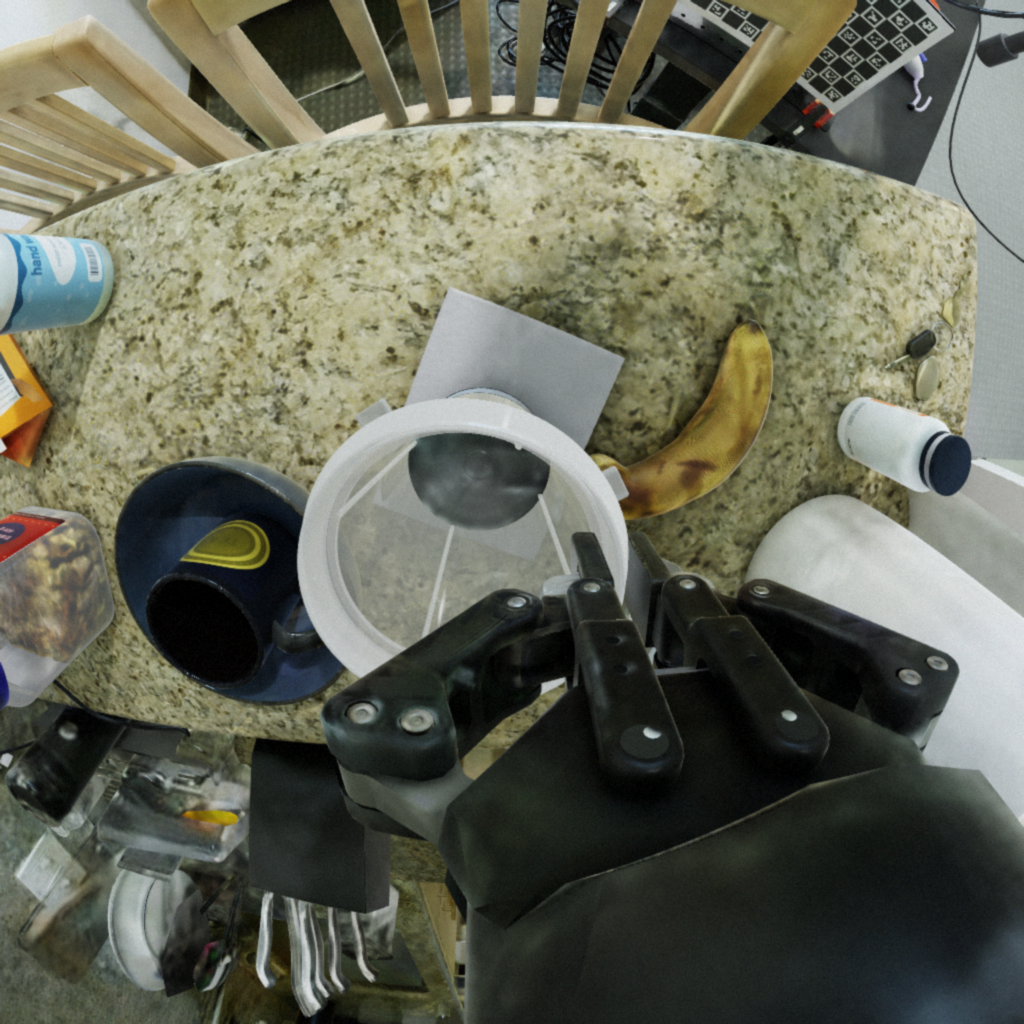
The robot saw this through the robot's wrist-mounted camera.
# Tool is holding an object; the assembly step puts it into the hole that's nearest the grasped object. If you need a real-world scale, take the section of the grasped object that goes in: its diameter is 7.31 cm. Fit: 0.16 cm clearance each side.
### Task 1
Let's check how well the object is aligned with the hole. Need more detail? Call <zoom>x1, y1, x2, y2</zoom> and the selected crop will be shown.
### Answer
<zoom>260, 310, 650, 700</zoom>
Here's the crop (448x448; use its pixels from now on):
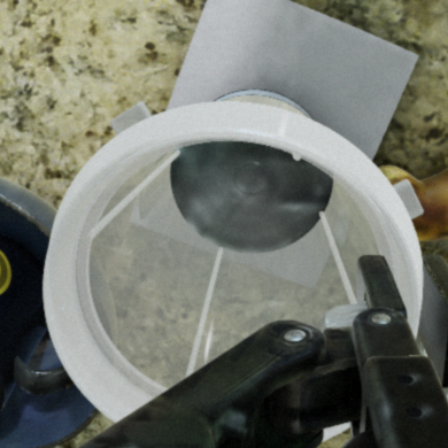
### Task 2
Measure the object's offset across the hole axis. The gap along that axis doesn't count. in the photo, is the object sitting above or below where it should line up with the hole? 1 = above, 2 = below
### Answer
1
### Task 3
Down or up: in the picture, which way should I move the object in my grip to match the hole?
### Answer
down
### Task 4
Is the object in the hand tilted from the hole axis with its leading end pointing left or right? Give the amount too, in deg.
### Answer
0 deg
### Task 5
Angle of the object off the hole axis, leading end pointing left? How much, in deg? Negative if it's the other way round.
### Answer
0
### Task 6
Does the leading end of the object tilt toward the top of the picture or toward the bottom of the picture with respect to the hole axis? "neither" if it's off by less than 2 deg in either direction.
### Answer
neither
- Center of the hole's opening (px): [254, 161]
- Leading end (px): [254, 159]
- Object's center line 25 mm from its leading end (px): [252, 173]
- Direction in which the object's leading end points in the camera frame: [-0.01, -0.37, 0.93]
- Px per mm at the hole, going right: 1.9
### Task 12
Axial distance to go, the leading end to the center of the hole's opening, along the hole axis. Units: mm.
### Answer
Unclear when looking along the axis: probably 0 to 22 mm. A side view would help.
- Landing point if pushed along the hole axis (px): [255, 152]
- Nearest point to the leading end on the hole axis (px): [252, 168]
